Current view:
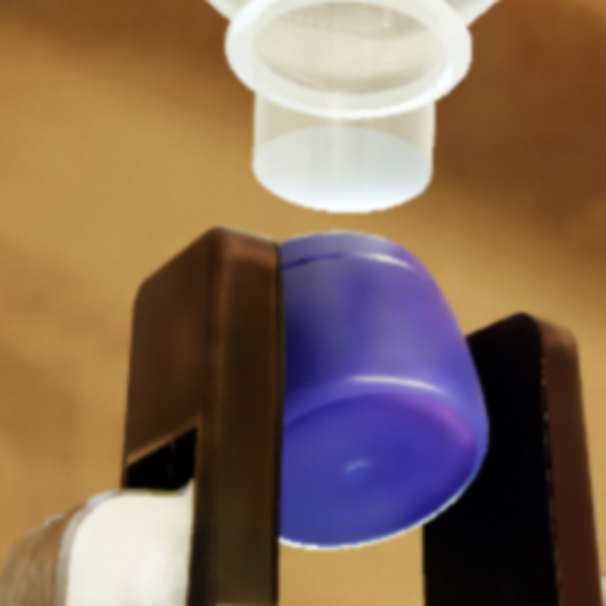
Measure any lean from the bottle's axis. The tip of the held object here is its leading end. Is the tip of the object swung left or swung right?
It's swung left.
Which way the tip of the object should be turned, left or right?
It should be turned to the right.
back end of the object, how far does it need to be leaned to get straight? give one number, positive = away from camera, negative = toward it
+22°
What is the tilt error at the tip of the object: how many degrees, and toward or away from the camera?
22° away from the camera
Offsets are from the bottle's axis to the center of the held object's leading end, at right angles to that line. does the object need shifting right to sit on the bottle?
yes
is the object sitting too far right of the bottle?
no
